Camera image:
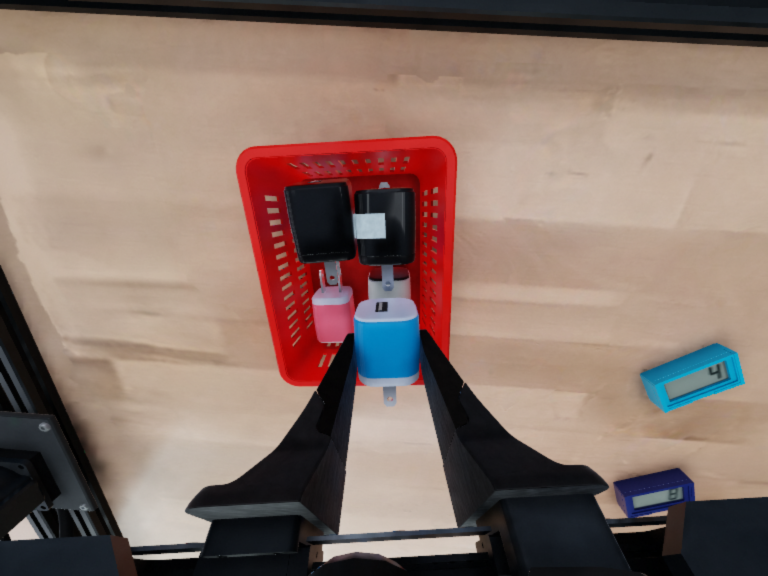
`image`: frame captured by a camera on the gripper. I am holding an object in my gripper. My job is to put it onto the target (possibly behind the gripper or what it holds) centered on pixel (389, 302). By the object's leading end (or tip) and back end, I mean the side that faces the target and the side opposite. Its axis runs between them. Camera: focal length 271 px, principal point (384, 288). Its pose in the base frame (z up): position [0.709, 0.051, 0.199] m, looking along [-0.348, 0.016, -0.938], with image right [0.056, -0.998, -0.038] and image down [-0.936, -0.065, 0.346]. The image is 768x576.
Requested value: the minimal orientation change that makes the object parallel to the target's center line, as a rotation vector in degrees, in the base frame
[-1, -3, 0]
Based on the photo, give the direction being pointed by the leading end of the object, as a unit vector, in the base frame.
[-0.05, 0.02, -1.00]
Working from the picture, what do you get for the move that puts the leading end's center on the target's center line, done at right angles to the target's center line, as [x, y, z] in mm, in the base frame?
[-0.3, -0.4, 0.0]
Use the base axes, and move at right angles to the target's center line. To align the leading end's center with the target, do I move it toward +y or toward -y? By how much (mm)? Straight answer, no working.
-y, 0.4 mm
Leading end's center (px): (387, 325)
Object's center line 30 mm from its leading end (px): (387, 354)
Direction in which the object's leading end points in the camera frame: [0.02, -0.30, 0.95]
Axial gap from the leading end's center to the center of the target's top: 33.4 mm
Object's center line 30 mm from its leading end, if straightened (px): (386, 357)
